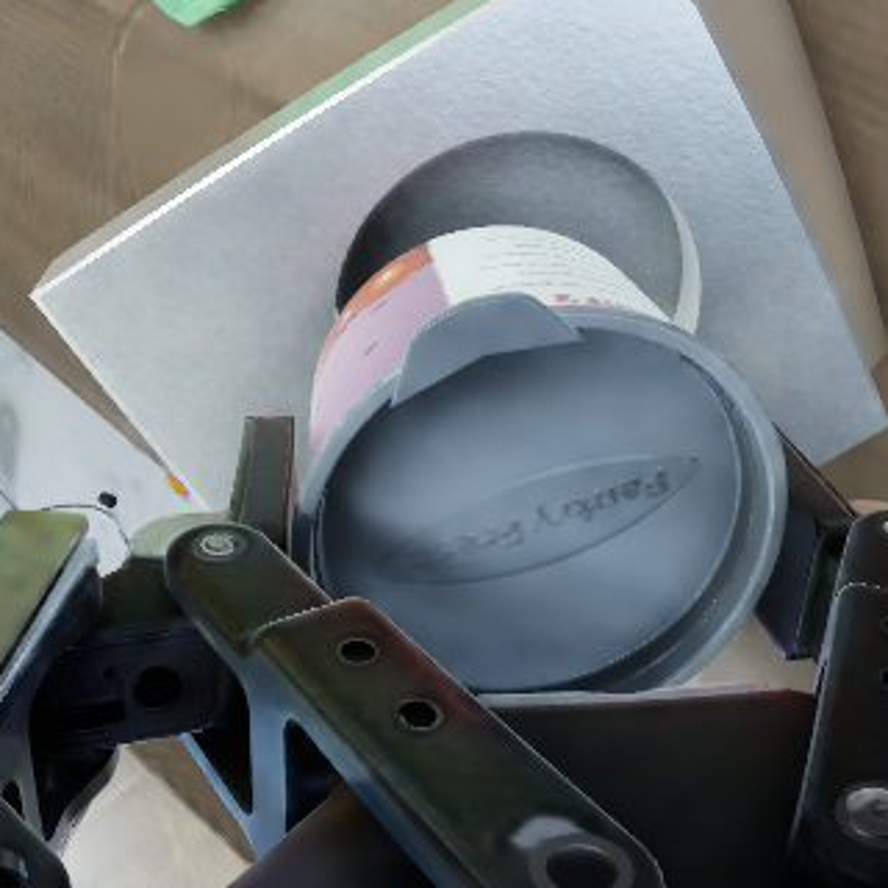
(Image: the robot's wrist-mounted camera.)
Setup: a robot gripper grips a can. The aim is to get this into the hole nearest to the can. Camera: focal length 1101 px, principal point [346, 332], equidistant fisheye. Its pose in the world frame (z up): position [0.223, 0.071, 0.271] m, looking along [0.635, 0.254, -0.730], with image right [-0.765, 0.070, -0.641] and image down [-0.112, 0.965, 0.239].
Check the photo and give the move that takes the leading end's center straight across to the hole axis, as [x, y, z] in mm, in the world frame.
[-6.4, -11.6, -2.5]

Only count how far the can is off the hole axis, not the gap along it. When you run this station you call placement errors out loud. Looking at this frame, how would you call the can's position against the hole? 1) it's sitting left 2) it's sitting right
1

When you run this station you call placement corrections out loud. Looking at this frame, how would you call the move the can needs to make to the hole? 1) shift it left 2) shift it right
2

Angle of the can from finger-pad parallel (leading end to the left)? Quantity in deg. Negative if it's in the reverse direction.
0

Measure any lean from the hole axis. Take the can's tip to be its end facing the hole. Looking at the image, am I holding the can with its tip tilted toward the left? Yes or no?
Yes

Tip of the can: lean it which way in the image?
Right

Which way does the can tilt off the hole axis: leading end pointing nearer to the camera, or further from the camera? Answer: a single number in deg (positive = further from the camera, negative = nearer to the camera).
+4

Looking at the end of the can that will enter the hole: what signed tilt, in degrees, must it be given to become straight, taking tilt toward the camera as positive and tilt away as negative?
4°

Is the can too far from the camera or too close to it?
Too far from the camera, by 10 mm.

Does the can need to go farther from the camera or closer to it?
Closer to the camera, by 10 mm.

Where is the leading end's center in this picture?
[490, 396]

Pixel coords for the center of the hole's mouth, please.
[521, 313]

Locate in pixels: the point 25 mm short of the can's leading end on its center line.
[515, 462]

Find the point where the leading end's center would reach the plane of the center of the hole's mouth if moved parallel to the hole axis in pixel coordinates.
[485, 376]

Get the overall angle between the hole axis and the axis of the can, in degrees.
5
